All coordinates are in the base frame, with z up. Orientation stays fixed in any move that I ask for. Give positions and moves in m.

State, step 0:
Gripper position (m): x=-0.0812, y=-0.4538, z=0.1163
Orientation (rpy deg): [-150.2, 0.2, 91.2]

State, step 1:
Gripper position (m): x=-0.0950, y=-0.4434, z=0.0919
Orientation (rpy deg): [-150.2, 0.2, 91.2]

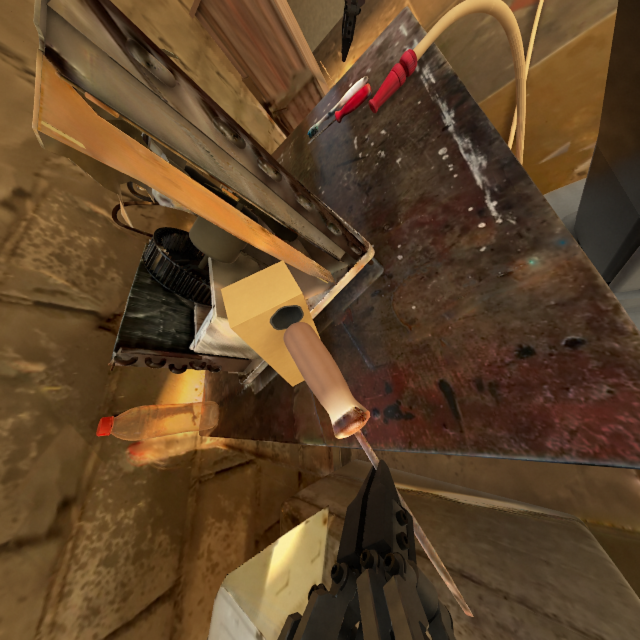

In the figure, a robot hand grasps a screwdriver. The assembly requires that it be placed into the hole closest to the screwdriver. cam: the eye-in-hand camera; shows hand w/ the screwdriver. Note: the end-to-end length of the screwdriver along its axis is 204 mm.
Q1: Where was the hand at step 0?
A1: x=-0.0812, y=-0.4538, z=0.1163
